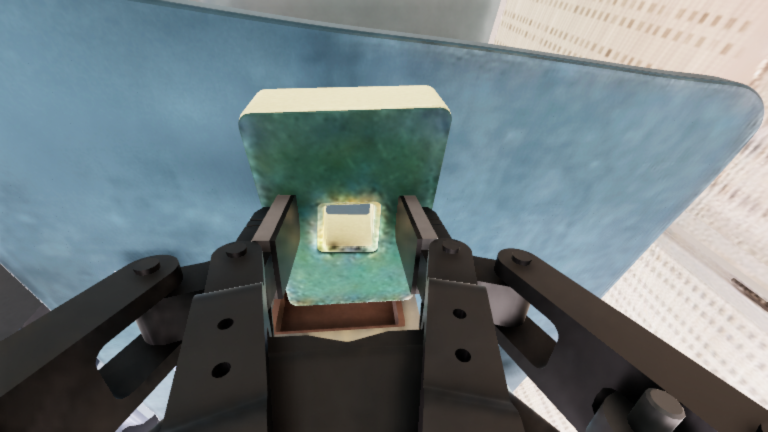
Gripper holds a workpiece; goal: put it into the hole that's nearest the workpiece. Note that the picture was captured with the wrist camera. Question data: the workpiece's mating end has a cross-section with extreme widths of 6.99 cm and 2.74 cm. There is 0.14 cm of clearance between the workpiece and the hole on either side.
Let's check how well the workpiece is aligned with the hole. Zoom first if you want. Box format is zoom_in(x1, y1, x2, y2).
zoom_in(190, 72, 550, 432)
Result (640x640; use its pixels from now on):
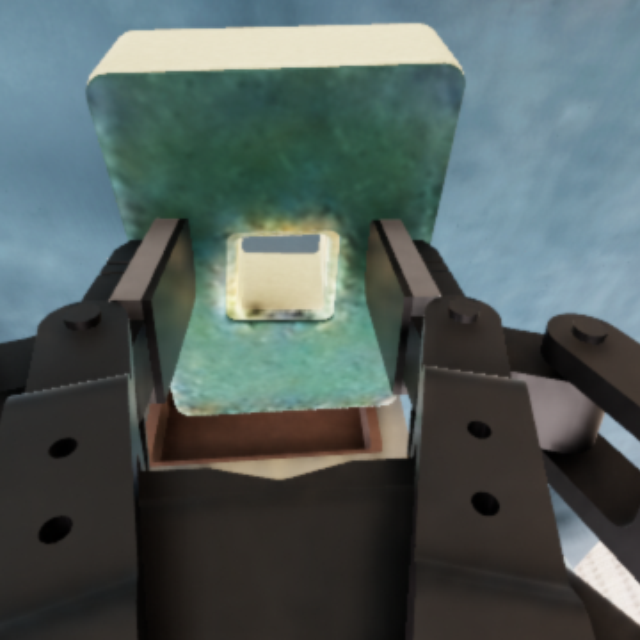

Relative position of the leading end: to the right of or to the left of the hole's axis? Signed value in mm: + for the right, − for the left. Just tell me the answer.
8.2

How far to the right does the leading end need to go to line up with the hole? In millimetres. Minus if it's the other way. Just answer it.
-8.2

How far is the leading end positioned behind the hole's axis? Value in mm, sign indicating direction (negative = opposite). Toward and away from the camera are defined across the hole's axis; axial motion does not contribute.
2.8

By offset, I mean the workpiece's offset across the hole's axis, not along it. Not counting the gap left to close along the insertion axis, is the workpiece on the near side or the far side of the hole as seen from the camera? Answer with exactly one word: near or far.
far

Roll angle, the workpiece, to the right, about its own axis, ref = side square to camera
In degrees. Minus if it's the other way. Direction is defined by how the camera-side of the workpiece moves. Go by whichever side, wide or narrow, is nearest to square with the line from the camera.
-1

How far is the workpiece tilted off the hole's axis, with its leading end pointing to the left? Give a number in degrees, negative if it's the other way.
-1

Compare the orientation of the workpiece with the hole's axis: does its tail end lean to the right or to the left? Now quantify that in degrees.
left, 1°
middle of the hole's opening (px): [264, 416]
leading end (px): [287, 377]
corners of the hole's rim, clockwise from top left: [164, 385], [360, 377], [372, 448], [150, 462]
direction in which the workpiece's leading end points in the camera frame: [-0.05, 0.78, 0.63]
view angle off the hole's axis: 34°
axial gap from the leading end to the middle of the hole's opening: 17.1 mm
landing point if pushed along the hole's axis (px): [287, 407]
